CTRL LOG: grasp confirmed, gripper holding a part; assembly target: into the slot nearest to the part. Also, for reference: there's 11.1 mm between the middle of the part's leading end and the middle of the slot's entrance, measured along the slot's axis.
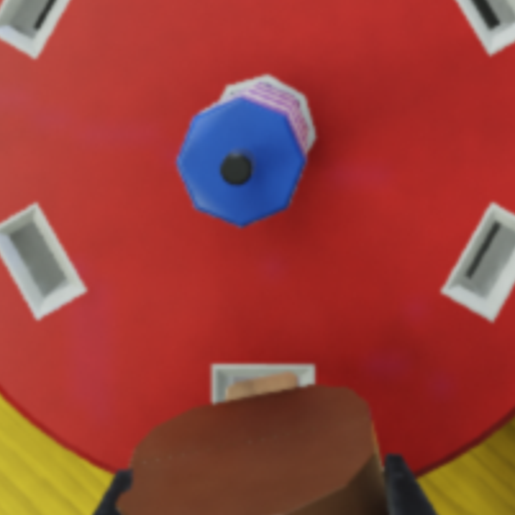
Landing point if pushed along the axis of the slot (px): x=267, y=360

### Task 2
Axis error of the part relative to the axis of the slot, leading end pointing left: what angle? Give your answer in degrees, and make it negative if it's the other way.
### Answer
0
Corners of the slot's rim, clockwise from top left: x=219, y=372, x=306, y=372, x=307, y=416, x=220, y=415
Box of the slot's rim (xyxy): [219, 372, 307, 416]
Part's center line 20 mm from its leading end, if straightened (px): x=258, y=426
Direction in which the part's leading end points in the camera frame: [0.05, -0.05, 1.00]
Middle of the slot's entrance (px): x=263, y=394

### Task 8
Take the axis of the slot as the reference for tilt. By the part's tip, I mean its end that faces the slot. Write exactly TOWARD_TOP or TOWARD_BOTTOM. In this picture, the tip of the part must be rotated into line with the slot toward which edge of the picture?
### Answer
TOWARD_BOTTOM

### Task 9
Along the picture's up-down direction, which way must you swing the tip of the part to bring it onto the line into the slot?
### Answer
Downward
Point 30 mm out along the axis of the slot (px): x=254, y=464
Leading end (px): x=264, y=381

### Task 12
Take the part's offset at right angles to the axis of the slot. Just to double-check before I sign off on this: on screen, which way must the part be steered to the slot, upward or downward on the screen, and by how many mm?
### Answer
Downward, 5 mm

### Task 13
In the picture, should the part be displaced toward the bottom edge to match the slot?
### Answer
Yes
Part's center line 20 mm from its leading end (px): x=259, y=441

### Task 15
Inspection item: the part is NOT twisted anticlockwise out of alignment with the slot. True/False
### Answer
False

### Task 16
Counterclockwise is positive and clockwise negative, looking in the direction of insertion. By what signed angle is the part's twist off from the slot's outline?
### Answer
+12°
